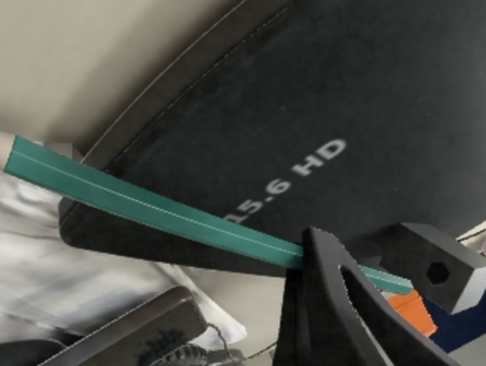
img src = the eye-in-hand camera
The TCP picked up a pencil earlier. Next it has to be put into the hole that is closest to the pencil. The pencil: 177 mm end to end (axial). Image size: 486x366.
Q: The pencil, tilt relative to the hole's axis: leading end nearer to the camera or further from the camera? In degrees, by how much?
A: 6° further
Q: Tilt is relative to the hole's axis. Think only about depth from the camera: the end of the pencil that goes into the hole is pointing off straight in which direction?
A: Away from the camera
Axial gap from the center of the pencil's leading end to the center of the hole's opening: 24 mm
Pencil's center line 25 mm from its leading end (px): [378, 280]
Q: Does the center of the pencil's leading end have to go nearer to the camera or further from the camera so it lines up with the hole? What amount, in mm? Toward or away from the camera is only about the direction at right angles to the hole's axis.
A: 5 mm nearer
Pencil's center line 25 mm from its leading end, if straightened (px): [374, 293]
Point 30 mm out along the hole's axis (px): [407, 278]
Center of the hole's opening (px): [437, 273]
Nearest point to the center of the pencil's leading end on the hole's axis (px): [414, 277]
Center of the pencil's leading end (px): [406, 287]
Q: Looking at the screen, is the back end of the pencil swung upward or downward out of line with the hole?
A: upward
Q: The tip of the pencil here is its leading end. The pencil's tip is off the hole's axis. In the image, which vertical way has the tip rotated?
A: Down
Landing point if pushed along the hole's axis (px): [430, 283]
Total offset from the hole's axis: 6 mm
